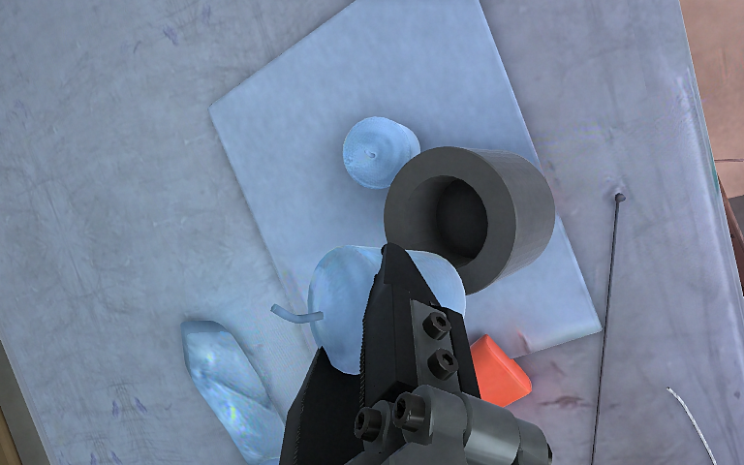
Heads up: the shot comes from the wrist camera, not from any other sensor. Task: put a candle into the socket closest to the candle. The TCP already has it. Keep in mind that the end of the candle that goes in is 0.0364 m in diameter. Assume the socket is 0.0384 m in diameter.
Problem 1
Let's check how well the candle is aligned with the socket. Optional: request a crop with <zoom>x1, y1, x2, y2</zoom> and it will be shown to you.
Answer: <zoom>170, 5, 630, 465</zoom>
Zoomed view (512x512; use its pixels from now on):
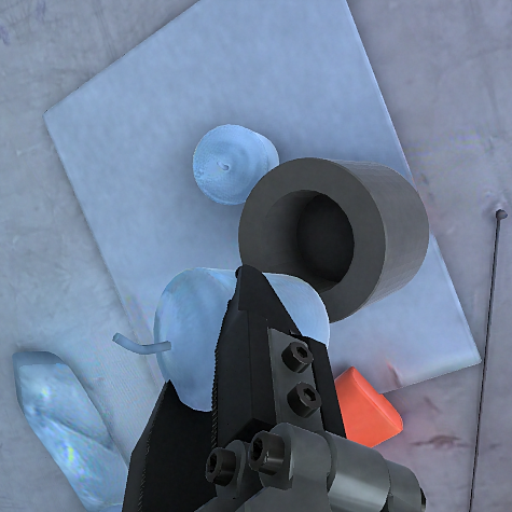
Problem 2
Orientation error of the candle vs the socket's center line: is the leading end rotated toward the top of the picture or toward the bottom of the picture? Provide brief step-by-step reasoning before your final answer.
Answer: Leading end at (288, 326)
50 mm back along its center line: (165, 342)
If it were straight, that would be at (183, 373)
The difference has a component of 33.9 px toward the top of the picture
At about 4.06 px/mm, that's 33.9 / 4.06 = 8.3 mm
Its back end leans asin(8.3 / 50) = 10° that way, so its leading end points toward the bottom of the picture
So: Down
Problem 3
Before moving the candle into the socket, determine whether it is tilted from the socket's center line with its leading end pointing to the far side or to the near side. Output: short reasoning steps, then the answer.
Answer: If it were straight, the candle would be seen about 34° from end-on
It's seen about 39° from end-on
Its back end leans 39 - 34 = 5° to the far side, so its leading end points to the near side
So: Near side
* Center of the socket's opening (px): (304, 242)
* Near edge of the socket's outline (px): (351, 225)
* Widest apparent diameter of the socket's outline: 106 px
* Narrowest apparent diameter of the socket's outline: 93 px
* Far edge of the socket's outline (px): (263, 258)
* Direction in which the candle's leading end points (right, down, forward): [0.72, 0.02, 0.70]
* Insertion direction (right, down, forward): [0.62, -0.11, 0.78]
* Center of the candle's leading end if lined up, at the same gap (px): (268, 249)
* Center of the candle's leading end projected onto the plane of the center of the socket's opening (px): (322, 311)
